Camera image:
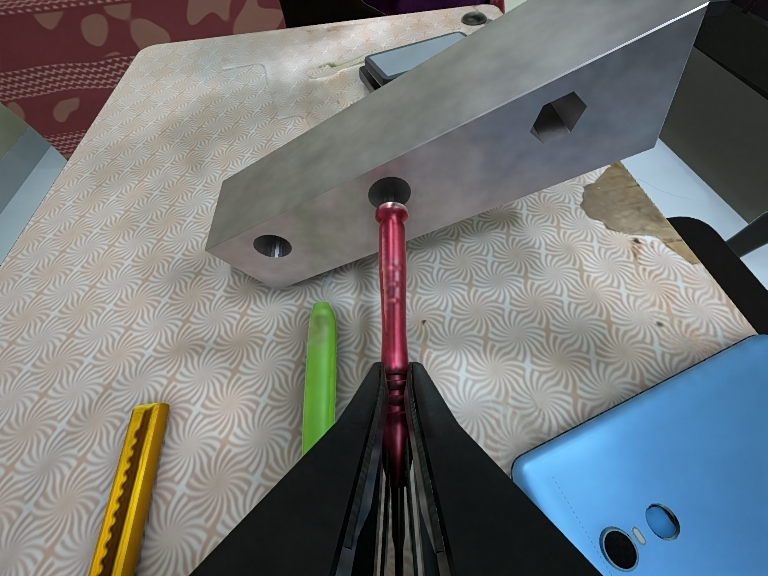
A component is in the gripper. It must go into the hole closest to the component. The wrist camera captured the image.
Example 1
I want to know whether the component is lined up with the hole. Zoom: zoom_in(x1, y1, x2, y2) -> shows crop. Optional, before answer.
zoom_in(270, 160, 460, 350)
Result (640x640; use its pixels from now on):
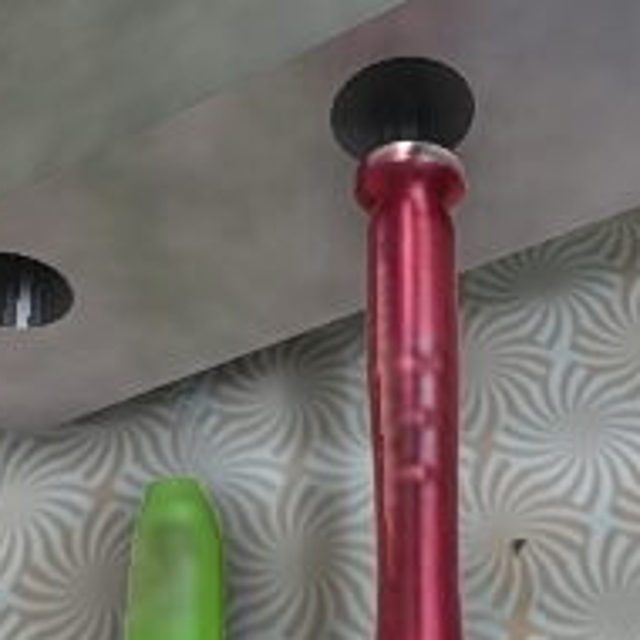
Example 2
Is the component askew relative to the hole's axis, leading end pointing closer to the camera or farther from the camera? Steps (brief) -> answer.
Leading end at (409, 171)
50 mm back along its center line: (417, 567)
If it were straight, that would be at (463, 547)
The difference has a component of 18.7 px farther from the camera
At about 3.77 px/mm, that's 18.7 / 3.77 = 5.0 mm
Its rear end leans asin(5.0 / 50) = 6° that way, so its leading end points closer to the camera
Final answer: Closer
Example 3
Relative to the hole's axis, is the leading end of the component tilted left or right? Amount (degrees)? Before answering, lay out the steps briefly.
Leading end at (409, 171)
50 mm back along its center line: (417, 567)
If it were straight, that would be at (463, 547)
The difference has a component of 49.5 px left
At about 10.0 px/mm, that's 49.5 / 10.0 = 5.0 mm
Its rear end leans asin(5.0 / 50) = 6° that way, so its leading end points right
Final answer: 6° right
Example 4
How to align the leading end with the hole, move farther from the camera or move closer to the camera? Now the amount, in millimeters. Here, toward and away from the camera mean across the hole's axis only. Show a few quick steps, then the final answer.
Leading end at (409, 171), hole at (402, 116)
Gap along the axis ≈ 7.3 mm
Pushed straight in, it lands at (403, 129)
Its miss has a component of 12.3 px farther from the camera
Scale that way ≈ 6.07 px/mm
Offset = 12.3 / 6.07 = 2.0 mm
Final answer: 2.0 mm closer
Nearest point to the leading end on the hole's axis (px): (408, 159)
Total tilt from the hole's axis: 8°
